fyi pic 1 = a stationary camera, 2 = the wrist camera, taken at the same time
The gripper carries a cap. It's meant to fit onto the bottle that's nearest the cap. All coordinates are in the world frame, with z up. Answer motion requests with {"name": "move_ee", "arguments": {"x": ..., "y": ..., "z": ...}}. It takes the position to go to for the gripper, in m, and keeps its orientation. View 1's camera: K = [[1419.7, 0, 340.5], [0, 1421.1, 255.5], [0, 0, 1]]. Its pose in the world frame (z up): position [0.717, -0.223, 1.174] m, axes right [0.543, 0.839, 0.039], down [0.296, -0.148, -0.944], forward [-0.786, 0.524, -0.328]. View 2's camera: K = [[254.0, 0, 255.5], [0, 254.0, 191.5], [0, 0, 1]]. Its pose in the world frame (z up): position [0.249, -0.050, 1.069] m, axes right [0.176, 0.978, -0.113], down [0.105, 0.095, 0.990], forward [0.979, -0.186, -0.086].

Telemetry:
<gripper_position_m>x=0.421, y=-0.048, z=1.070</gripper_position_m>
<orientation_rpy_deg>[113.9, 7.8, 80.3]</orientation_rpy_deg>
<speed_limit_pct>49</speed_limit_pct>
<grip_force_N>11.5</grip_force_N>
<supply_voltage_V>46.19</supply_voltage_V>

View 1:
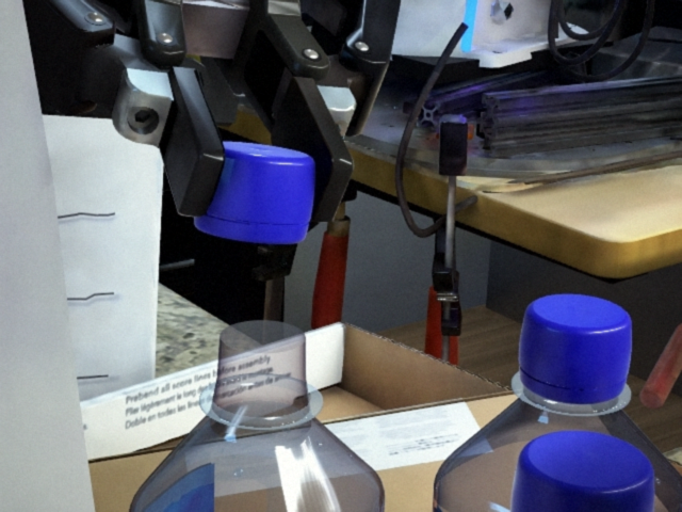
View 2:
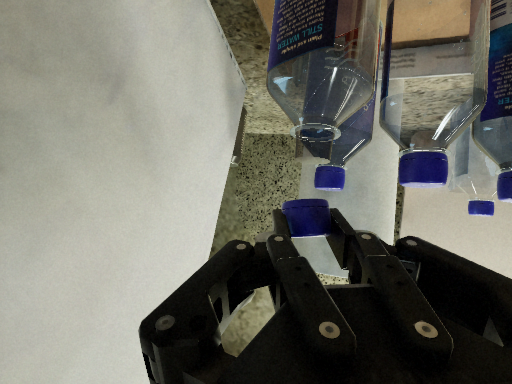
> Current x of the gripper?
0.421
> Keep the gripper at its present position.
{"name": "move_ee", "arguments": {"x": 0.421, "y": -0.048, "z": 1.070}}
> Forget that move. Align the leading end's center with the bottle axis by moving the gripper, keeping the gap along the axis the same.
{"name": "move_ee", "arguments": {"x": 0.425, "y": -0.046, "z": 1.070}}
